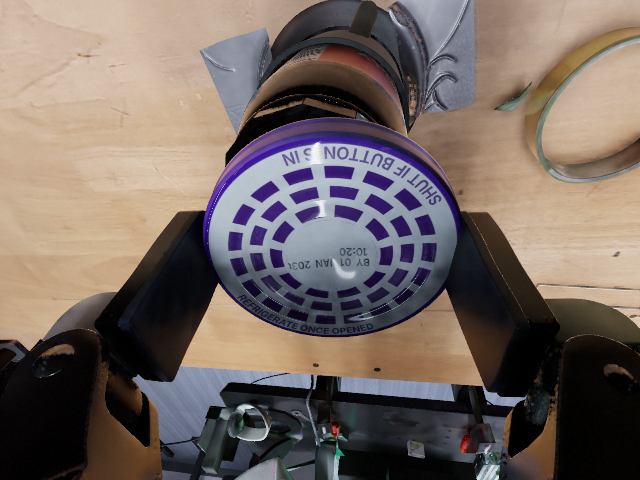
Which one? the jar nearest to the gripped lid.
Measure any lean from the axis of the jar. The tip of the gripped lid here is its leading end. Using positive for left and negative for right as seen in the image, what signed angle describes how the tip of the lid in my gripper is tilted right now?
5°
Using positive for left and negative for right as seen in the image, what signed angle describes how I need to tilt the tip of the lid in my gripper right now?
-5°
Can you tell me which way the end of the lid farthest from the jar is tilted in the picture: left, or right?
Right
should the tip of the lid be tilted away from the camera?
no
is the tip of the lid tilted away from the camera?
yes
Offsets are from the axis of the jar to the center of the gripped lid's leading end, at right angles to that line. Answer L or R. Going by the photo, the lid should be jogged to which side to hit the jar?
L
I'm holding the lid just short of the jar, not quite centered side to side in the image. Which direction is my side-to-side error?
Rightward.
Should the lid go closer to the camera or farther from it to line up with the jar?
Farther
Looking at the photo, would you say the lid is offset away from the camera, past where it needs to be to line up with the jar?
No
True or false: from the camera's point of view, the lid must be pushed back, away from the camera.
True
